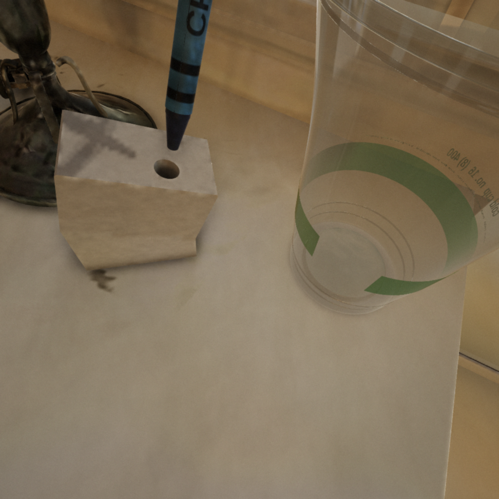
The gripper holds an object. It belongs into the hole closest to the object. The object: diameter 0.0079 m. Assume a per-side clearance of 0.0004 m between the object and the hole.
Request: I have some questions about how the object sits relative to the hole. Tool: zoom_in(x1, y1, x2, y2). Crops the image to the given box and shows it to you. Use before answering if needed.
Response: zoom_in(80, 10, 250, 180)
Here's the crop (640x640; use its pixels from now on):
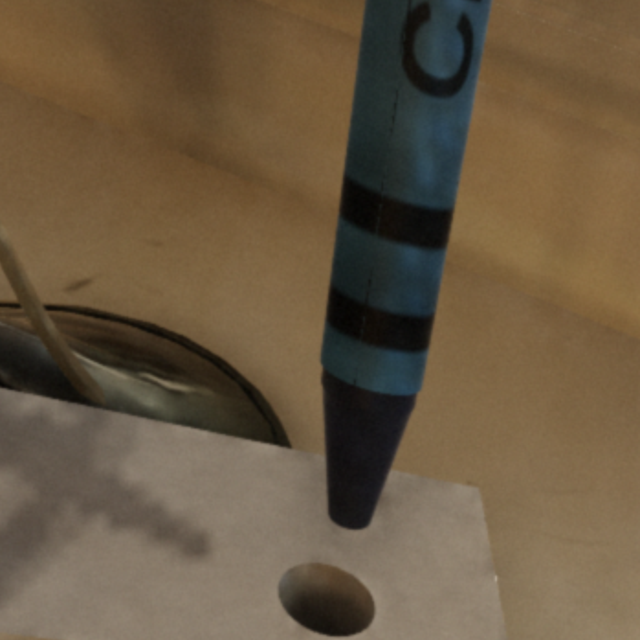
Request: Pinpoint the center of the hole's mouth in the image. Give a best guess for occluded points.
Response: (327, 599)
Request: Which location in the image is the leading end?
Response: (348, 522)
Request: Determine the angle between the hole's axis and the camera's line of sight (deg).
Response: 45.5 degrees
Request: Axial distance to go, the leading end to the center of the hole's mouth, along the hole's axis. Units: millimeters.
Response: 10 mm
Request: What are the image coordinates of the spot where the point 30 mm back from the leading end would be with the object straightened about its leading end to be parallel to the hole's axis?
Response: (450, 177)
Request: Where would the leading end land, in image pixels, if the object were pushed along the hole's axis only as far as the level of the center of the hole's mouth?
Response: (325, 601)
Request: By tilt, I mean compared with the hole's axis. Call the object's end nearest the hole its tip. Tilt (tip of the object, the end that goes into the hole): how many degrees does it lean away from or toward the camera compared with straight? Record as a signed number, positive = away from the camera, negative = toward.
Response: -16.3°
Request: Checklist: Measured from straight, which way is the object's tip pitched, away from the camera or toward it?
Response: The tip is pitched 16.3° toward the camera.
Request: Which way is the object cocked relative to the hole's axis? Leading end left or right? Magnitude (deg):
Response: right, 6.9 degrees
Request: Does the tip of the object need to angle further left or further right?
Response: Further left
